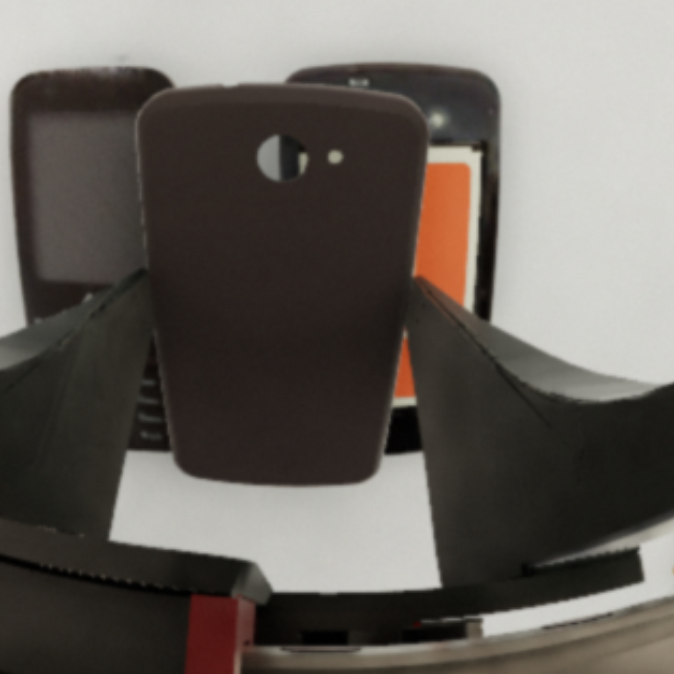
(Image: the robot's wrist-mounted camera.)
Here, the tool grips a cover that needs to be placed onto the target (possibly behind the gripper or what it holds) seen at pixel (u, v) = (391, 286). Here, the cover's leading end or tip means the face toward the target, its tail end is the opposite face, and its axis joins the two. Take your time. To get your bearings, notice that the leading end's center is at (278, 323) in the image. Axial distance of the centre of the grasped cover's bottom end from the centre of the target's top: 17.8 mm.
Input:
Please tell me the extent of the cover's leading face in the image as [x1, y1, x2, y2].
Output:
[137, 81, 430, 476]
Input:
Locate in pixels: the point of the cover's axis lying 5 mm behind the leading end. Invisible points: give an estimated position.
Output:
(278, 334)
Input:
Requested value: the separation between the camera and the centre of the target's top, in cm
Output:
17.6 cm
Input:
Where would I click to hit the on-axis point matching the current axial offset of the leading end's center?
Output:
(401, 307)
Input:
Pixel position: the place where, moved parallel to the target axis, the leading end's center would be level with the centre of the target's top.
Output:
(280, 301)
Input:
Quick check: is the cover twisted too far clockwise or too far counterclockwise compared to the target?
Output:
clockwise
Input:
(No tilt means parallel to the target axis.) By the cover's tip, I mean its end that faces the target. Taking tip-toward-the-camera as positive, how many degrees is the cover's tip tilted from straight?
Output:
12 degrees
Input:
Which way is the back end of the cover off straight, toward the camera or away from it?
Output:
Away from the camera, by 12°.
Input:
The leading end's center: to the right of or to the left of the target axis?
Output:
left
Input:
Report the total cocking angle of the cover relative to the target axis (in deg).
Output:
13 degrees
